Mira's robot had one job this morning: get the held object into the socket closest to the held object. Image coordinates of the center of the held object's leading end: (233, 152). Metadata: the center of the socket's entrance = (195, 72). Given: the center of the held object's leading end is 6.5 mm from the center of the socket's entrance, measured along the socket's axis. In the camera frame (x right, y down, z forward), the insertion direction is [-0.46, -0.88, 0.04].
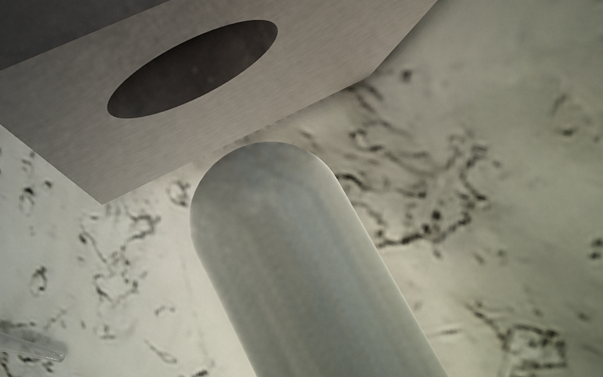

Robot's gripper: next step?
Tilt the held object's rear end 3° further from the camera, pivoting on its leading end. Shift the held object 4.2 mm nearer to the camera. Then guide it straight in.
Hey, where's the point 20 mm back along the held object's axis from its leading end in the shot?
(343, 361)
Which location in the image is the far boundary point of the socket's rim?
(205, 93)
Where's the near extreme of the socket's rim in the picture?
(180, 43)
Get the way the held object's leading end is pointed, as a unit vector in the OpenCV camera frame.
[-0.47, -0.88, 0.10]
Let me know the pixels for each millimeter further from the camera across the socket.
3.7
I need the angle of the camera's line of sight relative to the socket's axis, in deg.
73°
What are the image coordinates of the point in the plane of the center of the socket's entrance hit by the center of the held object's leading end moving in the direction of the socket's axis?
(199, 86)
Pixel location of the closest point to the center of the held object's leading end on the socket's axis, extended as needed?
(232, 144)
